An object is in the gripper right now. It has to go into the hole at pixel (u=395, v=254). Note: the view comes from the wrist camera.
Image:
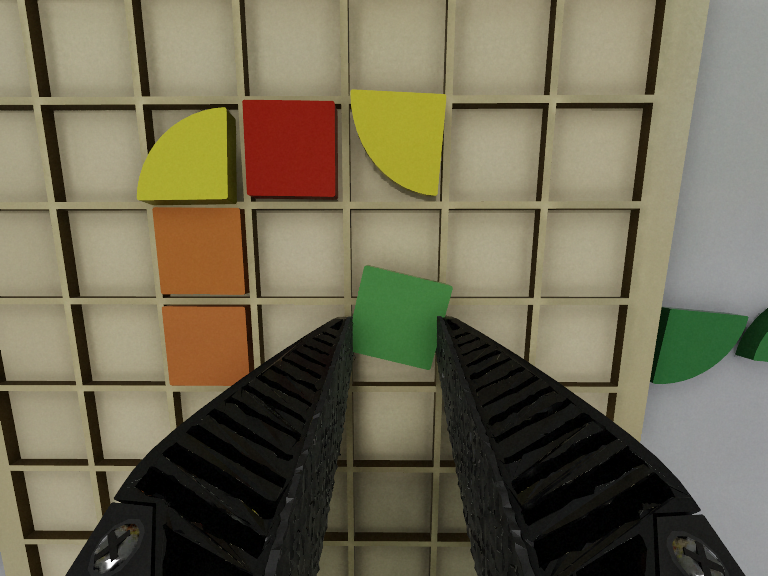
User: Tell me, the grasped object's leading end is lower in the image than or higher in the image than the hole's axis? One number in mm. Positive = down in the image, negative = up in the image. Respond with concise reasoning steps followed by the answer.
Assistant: Leading end at (397,315), hole at (395,254)
Gap along the axis ≈ 2.3 mm
Pushed straight in, it lands at (397,313)
Its miss has a component of 59.2 px down in the image
Scale that way ≈ 3.13 px/mm
Offset = 59.2 / 3.13 = 18.9 mm
Answer: +18.9
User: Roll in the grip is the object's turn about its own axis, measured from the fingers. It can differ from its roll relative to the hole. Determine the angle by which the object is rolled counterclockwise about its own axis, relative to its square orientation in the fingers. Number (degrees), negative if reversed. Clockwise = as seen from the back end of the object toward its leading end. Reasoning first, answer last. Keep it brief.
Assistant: Across its leading end, its midline runs from (356,305) to (438,325)
Square in the fingers, that would run from (355,315) to (440,315)
So it's rolled about 14° clockwise
Answer: -14
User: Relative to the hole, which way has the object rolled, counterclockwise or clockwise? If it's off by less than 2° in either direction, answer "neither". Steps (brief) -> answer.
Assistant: Across its leading end, its midline runs from (356,305) to (438,325)
Matched to the hole, that would run from (355,314) to (440,315)
So it's rolled about 13° clockwise
Answer: clockwise
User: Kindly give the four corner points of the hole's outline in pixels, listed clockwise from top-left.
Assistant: (349,208), (442,208), (439,298), (350,298)
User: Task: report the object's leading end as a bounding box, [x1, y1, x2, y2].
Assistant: [347, 264, 449, 363]
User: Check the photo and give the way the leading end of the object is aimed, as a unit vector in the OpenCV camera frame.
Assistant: [0.03, -0.14, 0.99]
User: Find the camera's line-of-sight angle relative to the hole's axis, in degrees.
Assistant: 2°
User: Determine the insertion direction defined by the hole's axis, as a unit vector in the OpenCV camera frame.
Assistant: [0.01, -0.13, 0.99]
